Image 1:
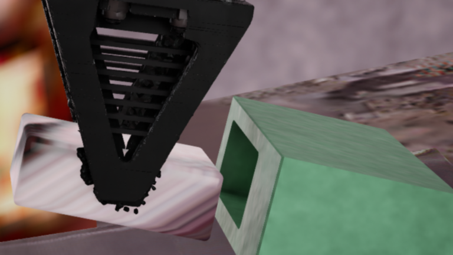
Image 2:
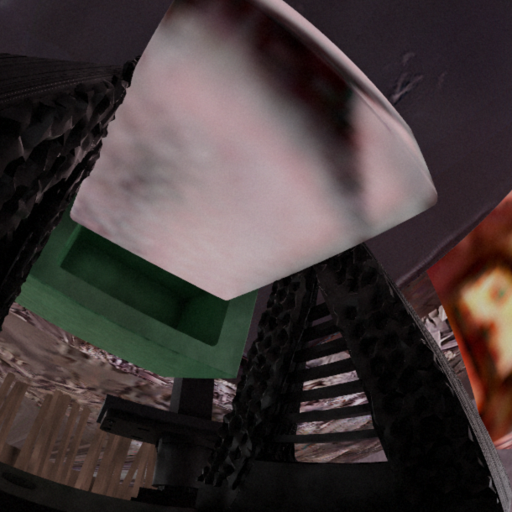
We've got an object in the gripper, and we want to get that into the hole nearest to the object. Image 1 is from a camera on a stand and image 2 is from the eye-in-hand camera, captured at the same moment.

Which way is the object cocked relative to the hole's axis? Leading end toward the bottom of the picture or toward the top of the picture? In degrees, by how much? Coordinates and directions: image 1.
0.9 degrees up
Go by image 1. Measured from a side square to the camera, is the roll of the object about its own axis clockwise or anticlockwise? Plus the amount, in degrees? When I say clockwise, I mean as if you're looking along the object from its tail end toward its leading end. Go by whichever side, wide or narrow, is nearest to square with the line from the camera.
9.7 degrees clockwise
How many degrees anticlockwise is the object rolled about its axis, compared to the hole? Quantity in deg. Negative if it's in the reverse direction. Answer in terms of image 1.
2.6
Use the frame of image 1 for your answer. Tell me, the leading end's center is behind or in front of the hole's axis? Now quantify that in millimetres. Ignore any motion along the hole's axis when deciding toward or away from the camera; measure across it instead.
3.1 mm in front
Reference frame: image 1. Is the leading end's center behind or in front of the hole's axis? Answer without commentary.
In front
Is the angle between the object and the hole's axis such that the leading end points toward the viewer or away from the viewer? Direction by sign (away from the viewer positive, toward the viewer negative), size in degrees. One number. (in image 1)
-0.8
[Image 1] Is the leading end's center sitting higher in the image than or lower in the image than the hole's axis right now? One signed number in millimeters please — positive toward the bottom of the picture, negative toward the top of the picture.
9.5
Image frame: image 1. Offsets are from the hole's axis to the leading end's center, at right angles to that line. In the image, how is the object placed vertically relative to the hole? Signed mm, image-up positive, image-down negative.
-9.5 mm
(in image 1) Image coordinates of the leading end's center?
(206, 193)
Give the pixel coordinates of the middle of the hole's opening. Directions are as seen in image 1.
(236, 172)
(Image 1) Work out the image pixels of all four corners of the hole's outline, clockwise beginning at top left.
(233, 118), (259, 153), (239, 230), (215, 189)
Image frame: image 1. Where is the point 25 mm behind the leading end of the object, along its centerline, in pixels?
(137, 179)
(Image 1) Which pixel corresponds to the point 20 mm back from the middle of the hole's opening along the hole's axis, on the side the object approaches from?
(182, 160)
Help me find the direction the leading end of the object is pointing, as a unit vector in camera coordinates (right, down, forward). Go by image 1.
[0.96, 0.20, 0.18]
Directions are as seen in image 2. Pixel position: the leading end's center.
(163, 232)
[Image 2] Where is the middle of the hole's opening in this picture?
(155, 272)
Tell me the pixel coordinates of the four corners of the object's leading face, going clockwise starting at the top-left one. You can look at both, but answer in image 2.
(103, 161), (239, 242), (226, 303), (66, 219)
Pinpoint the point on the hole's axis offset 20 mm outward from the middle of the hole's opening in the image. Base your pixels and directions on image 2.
(184, 251)
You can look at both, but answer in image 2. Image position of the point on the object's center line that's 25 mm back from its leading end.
(208, 191)
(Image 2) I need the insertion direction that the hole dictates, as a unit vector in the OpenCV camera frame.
[-0.47, 0.40, 0.79]
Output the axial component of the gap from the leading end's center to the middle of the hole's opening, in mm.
9.6
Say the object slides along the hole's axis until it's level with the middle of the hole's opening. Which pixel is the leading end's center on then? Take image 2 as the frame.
(151, 243)
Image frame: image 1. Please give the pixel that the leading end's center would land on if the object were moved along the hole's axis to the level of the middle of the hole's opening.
(232, 198)
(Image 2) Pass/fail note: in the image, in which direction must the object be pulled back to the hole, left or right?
Right
